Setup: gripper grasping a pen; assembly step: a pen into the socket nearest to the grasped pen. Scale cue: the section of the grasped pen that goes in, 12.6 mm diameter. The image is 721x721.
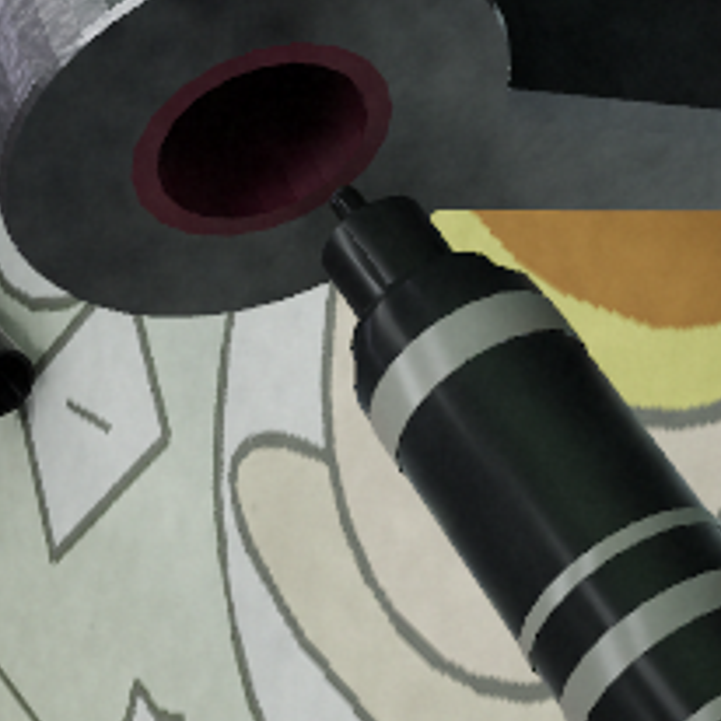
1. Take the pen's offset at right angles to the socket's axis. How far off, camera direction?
3.8 mm too far from the camera.

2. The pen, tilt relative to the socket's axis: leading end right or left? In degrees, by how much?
9° left

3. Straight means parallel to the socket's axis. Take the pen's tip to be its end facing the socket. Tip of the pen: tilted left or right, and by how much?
Left by 9°

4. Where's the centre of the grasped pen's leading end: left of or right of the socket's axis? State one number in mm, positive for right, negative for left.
3.0

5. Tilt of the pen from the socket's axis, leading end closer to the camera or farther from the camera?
closer

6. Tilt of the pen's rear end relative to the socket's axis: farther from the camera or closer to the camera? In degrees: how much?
3° farther

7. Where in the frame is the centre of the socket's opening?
(263, 142)

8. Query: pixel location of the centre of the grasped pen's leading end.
(338, 190)

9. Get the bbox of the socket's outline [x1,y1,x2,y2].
[156, 62, 367, 218]

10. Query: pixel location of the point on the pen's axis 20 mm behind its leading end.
(511, 433)

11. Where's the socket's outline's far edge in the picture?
(291, 204)

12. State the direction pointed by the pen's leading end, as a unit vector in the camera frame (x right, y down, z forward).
[-0.46, -0.64, 0.62]

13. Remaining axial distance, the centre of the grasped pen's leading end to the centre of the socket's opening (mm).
2.7 mm

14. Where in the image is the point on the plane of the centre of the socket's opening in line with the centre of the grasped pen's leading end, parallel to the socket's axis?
(324, 158)
